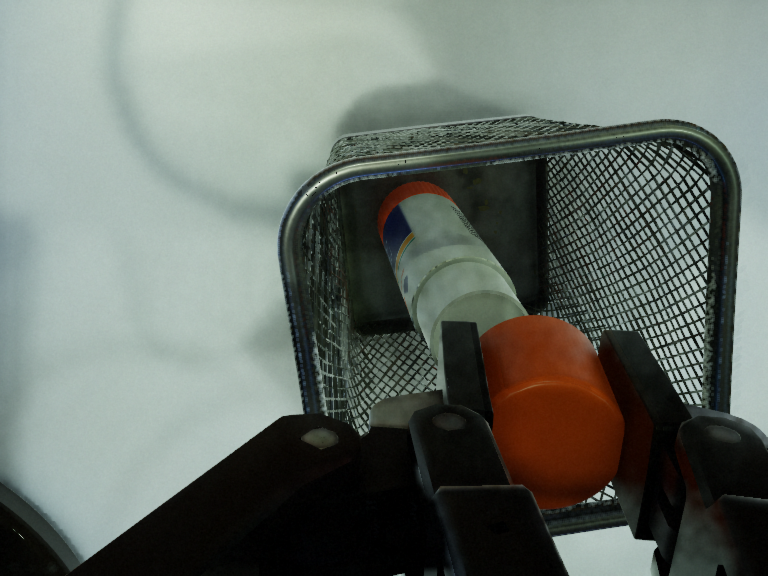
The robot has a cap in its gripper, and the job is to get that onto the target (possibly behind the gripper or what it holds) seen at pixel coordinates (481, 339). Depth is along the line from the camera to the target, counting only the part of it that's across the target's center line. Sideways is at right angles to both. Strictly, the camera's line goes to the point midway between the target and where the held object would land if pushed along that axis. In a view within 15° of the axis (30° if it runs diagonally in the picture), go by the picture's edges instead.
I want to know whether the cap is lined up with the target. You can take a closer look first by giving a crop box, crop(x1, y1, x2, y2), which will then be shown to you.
crop(340, 230, 630, 520)
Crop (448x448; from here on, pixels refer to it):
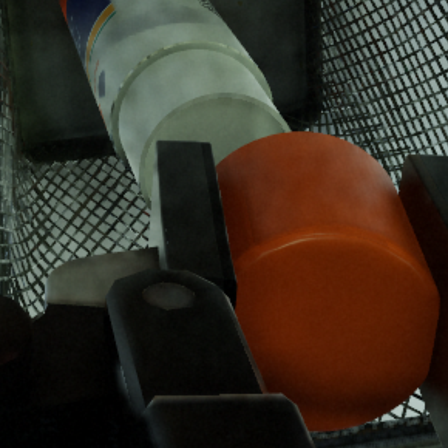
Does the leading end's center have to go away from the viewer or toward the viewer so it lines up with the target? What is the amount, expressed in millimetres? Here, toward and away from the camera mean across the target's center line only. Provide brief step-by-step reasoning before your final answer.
Leading end at (294, 227), target at (218, 168)
Gap along the axis ≈ 26.3 mm
Pushed straight on, it lands at (245, 147)
Its miss has a component of 5.2 px toward the viewer
Scale that way ≈ 6.06 px/mm
Offset = 5.2 / 6.06 = 0.9 mm
Final answer: Away, 0.9 mm
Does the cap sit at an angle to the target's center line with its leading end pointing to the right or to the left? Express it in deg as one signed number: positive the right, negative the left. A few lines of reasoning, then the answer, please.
Leading end at (294, 227)
20 mm back along its center line: (316, 311)
If it were straight, that would be at (342, 305)
The difference has a component of 25.0 px to the left
At about 8.74 px/mm, that's 25.0 / 8.74 = 2.9 mm
Its rear end leans asin(2.9 / 20) = 8° that way, so its leading end points to the right
Final answer: 8
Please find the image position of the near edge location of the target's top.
(181, 104)
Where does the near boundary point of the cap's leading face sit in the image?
(247, 142)
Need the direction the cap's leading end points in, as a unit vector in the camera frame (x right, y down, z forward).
[0.03, -0.39, 0.92]
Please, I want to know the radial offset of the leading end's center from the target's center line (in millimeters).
5.1 mm
